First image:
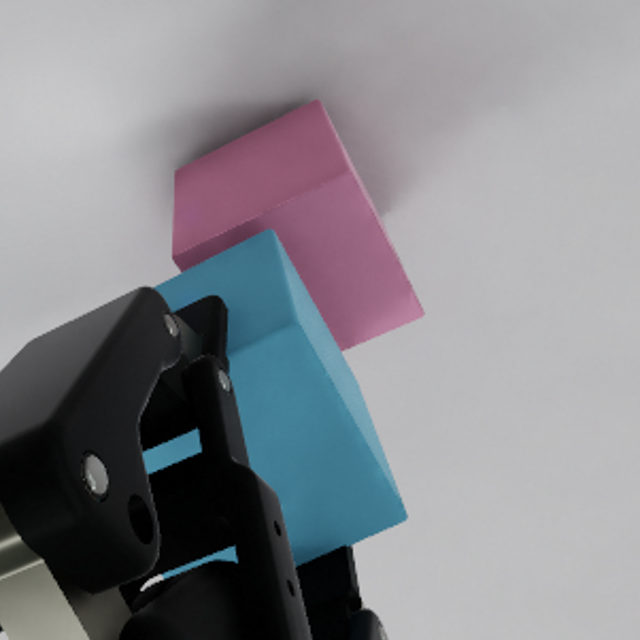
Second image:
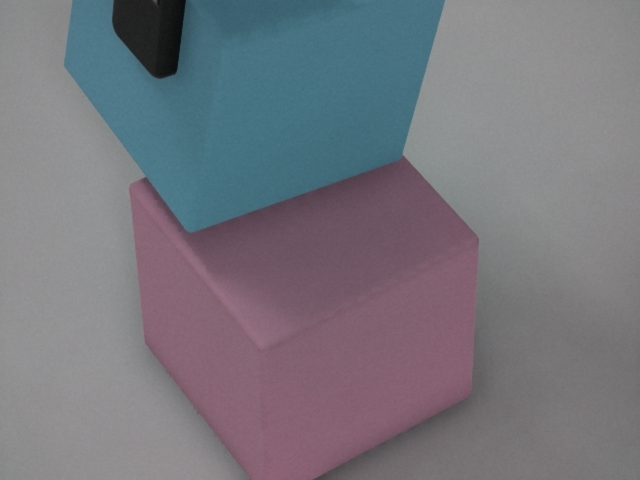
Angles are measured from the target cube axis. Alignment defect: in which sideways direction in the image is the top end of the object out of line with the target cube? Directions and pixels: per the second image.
Right

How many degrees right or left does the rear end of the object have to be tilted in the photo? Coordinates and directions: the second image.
11° left.

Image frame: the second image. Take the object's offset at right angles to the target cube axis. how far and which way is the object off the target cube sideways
15.7 mm left

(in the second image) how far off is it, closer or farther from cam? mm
farther, 22.5 mm
